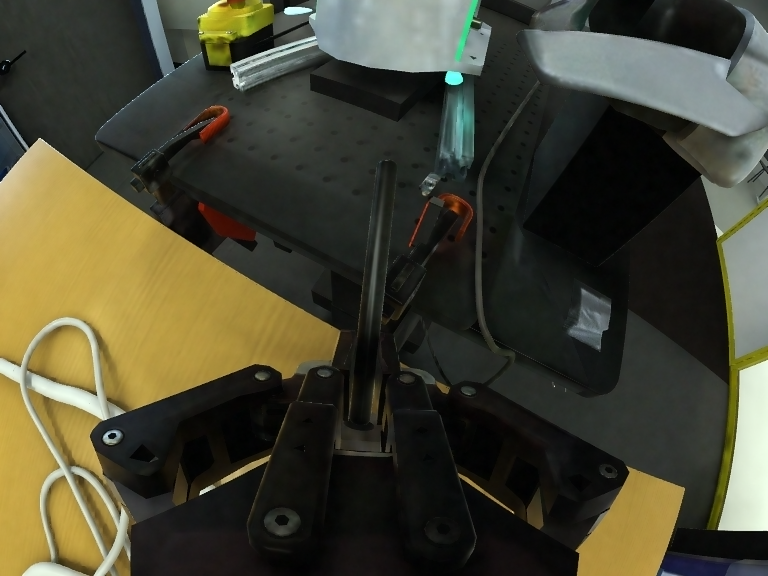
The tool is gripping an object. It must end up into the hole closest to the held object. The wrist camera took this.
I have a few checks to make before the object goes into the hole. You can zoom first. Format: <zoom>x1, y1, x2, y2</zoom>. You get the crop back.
<zoom>310, 370, 410, 470</zoom>
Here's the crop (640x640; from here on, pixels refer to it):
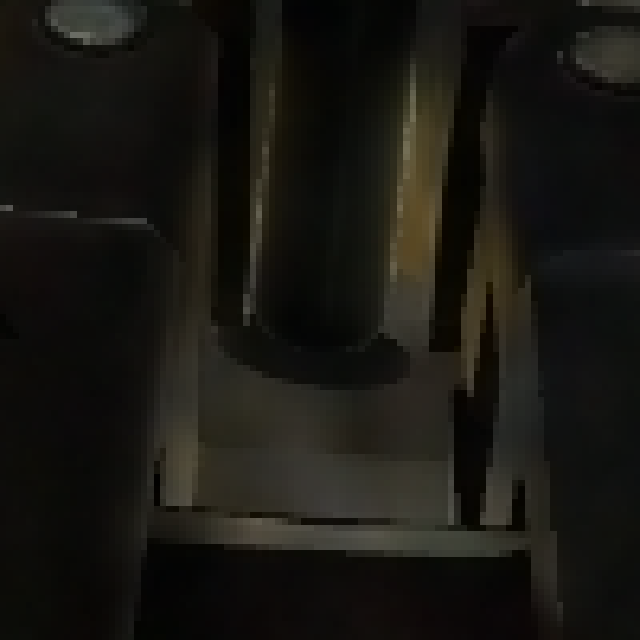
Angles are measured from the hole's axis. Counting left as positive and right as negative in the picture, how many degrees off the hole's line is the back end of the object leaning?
3°
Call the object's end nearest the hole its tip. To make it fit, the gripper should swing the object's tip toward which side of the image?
Left
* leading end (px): (316, 340)
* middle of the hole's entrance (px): (313, 348)
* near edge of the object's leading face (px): (312, 362)
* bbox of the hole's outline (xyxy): [213, 310, 412, 389]
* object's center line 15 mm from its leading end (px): (336, 147)
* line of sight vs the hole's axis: 68 degrees
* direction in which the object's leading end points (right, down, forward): [-0.11, 0.99, -0.04]
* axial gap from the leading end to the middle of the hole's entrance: 0 mm
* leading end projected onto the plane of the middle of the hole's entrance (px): (315, 345)
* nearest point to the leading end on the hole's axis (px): (314, 343)
